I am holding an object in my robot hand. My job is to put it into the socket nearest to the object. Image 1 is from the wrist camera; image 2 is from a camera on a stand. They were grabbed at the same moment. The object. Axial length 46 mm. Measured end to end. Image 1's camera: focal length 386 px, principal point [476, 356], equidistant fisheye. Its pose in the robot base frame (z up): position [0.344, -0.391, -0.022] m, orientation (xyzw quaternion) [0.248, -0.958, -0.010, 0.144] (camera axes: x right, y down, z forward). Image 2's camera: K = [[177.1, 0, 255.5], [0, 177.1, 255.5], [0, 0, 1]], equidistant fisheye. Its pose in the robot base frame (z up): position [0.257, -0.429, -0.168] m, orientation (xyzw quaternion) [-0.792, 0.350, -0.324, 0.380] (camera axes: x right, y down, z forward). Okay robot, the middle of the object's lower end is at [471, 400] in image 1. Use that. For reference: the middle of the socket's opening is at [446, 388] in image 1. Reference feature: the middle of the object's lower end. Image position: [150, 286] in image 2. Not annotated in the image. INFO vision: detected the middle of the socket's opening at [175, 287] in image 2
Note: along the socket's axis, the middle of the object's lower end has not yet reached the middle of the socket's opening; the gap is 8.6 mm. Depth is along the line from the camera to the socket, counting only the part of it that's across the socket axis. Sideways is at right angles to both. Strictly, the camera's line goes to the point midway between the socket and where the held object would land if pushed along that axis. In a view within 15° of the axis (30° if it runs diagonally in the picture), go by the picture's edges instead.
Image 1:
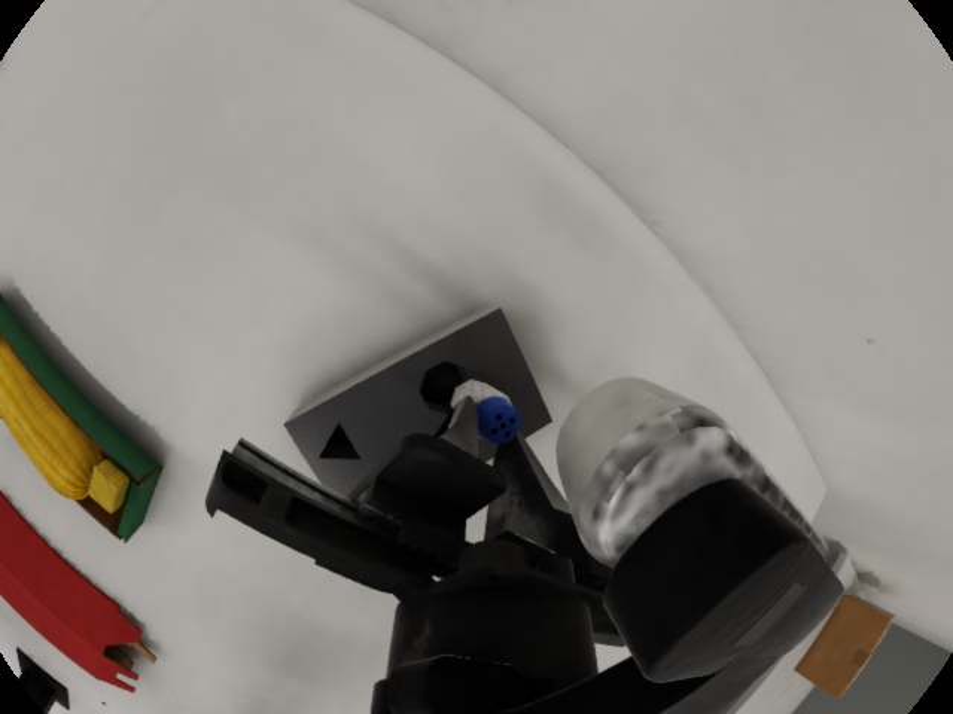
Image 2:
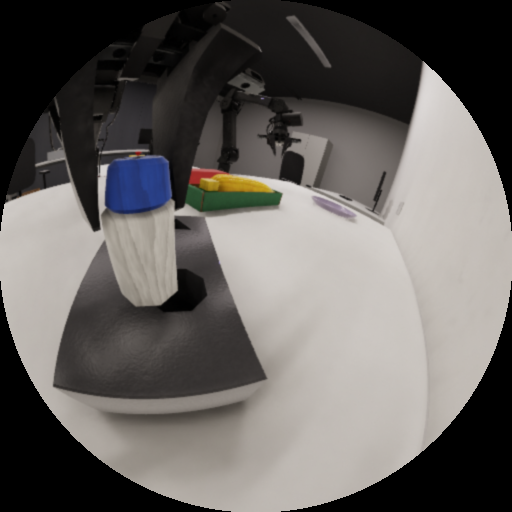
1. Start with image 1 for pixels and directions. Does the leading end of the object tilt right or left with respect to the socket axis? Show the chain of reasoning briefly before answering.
Leading end at [471, 400]
30 mm back along its center line: [490, 415]
If it were straight, that would be at [488, 413]
The difference has a component of 2.2 px right
At about 2.07 px/mm, that's 2.2 / 2.07 = 1.1 mm
Its back end leans asin(1.1 / 30) = 2° that way, so its leading end points left
Final answer: Left
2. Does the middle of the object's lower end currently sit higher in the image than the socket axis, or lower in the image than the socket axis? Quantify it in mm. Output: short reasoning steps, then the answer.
Leading end at [471, 400], socket at [446, 388]
Gap along the axis ≈ 8.6 mm
Pushed straight in, it lands at [467, 397]
Its miss has a component of 10.1 px down in the image
Scale that way ≈ 1.78 px/mm
Offset = 10.1 / 1.78 = 5.7 mm
Final answer: Lower, 5.7 mm
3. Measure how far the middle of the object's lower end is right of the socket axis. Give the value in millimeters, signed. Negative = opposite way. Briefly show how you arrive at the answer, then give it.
Leading end at [471, 400], socket at [446, 388]
Gap along the axis ≈ 8.6 mm
Pushed straight in, it lands at [467, 397]
Its miss has a component of 20.7 px right
Scale that way ≈ 1.77 px/mm
Offset = 20.7 / 1.77 = 11.7 mm
Final answer: +11.7
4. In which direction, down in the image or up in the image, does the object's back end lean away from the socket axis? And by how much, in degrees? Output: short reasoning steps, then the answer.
Leading end at [471, 400]
30 mm back along its center line: [490, 415]
If it were straight, that would be at [488, 413]
The difference has a component of 2.6 px down in the image
At about 2.1 px/mm, that's 2.6 / 2.1 = 1.2 mm
Its back end leans asin(1.2 / 30) = 2° that way, so its leading end points up in the image
Final answer: Down, 2°
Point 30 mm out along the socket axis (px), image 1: [459, 399]
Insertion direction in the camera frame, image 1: [-0.27, -0.09, 0.96]
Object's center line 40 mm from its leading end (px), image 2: [137, 178]
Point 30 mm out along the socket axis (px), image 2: [175, 226]
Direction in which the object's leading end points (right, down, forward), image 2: [-0.20, 0.82, 0.53]
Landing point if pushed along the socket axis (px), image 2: [153, 301]
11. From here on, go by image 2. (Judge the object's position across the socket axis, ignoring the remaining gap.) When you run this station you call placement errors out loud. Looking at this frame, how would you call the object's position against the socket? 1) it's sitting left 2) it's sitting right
1
